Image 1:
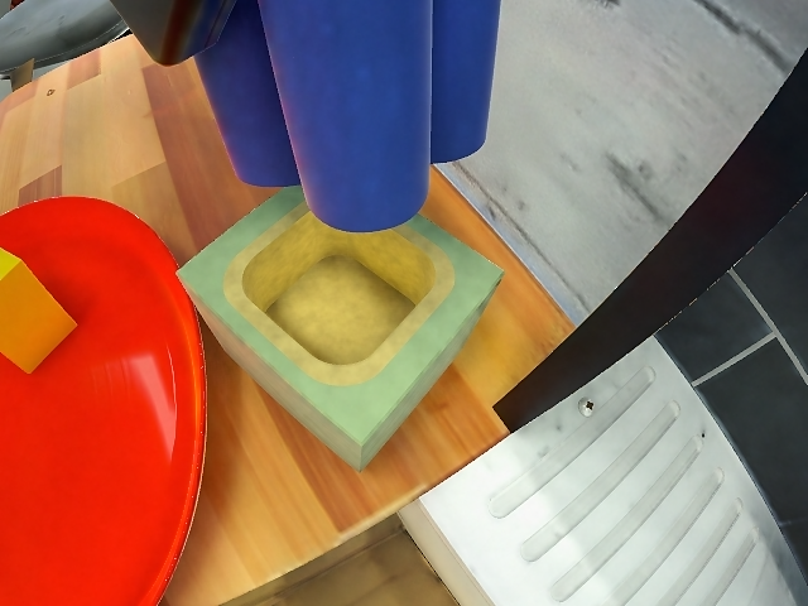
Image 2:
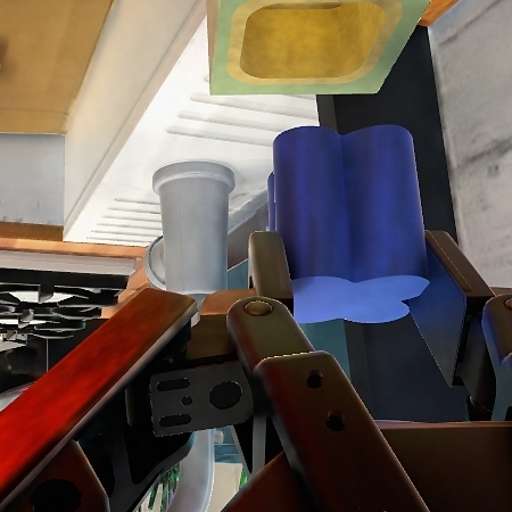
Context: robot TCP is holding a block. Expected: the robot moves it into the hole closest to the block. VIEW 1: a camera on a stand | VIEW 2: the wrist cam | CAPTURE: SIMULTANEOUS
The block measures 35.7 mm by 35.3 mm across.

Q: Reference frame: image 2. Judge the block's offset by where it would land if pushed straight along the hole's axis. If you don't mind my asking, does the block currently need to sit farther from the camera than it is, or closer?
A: closer
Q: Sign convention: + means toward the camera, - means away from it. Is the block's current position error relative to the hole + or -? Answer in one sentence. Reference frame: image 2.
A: The error is -.
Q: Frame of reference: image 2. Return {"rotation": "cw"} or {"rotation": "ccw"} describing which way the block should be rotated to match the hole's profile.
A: {"rotation": "cw"}
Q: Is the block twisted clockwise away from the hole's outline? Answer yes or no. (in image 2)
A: No
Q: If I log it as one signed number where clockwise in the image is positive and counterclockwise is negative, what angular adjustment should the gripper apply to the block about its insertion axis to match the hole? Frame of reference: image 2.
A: 3°
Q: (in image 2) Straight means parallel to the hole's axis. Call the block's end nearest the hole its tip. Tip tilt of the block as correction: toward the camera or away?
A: As correction, the tip should be tilted 8° toward the camera.
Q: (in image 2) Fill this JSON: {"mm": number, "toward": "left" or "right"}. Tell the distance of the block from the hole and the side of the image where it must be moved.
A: {"mm": 5, "toward": "left"}
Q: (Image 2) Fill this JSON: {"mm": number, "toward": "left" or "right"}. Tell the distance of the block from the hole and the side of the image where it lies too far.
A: {"mm": 5, "toward": "right"}
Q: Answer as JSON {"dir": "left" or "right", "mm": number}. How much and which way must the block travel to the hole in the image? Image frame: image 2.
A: {"dir": "left", "mm": 5}
